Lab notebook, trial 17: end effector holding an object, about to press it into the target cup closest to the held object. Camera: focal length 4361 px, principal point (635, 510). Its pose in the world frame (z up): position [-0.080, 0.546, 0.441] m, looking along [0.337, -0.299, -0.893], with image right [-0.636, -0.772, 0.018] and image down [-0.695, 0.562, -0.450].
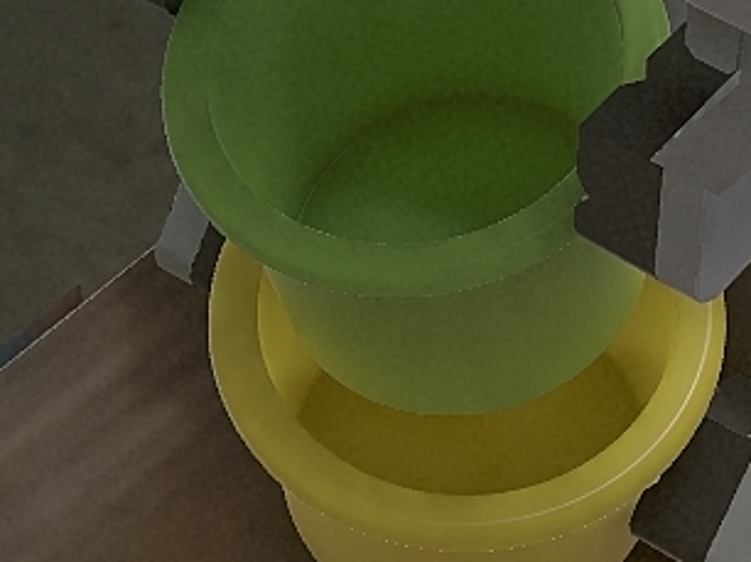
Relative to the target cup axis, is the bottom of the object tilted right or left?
right

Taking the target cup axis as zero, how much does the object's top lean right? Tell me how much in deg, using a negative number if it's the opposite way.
-7

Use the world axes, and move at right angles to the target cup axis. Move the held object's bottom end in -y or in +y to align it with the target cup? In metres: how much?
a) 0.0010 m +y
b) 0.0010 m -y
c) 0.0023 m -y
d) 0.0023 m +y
d

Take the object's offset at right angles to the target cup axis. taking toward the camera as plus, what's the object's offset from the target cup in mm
-4.0 mm

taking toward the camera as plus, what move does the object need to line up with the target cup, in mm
+4.0 mm

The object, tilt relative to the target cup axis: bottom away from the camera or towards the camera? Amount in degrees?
towards, 1 degree

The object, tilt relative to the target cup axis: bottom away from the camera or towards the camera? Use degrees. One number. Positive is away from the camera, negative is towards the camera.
-1

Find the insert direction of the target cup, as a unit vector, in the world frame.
[0.00, 0.00, -1.00]

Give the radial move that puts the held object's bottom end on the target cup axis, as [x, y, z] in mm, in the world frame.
[-3.3, 2.3, 0.0]

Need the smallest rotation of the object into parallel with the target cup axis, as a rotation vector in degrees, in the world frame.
[5, -5, 0]

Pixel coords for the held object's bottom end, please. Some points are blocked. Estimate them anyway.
(464, 253)

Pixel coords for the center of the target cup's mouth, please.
(466, 307)

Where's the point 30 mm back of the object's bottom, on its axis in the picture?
(423, 100)

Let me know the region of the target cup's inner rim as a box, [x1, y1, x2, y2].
[258, 129, 676, 493]

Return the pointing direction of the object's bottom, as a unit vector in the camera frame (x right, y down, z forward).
[0.10, 0.46, 0.88]

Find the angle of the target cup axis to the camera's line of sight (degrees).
29 degrees

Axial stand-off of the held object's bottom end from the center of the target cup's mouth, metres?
0.0044 m

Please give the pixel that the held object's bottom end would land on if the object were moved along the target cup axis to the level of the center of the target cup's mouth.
(464, 274)
